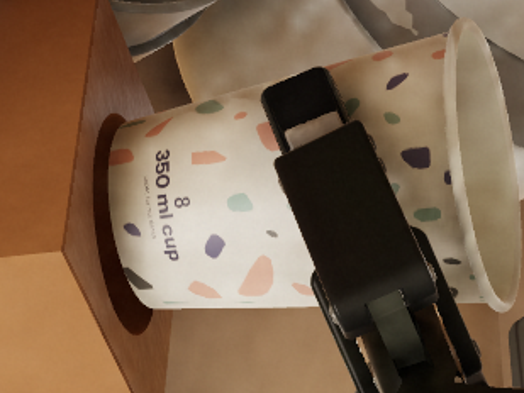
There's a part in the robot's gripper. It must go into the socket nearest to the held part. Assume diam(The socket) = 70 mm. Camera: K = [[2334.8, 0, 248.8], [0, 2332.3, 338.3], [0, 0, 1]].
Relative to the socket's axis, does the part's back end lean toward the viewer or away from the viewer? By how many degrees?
3.5° toward
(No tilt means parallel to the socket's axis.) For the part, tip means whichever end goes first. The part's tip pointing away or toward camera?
away
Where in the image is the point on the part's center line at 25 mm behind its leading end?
(218, 204)
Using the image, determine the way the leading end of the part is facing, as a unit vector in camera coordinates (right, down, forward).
[-0.95, 0.12, 0.29]
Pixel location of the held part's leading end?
(142, 215)
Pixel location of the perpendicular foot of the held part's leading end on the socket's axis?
(141, 223)
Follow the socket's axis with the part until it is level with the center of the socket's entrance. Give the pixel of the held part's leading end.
(128, 216)
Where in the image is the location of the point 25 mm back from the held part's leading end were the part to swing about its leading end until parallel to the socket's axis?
(219, 207)
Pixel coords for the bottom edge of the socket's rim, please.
(139, 336)
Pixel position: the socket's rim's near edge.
(94, 228)
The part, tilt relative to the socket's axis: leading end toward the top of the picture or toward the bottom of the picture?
down
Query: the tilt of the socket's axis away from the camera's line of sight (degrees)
74.2
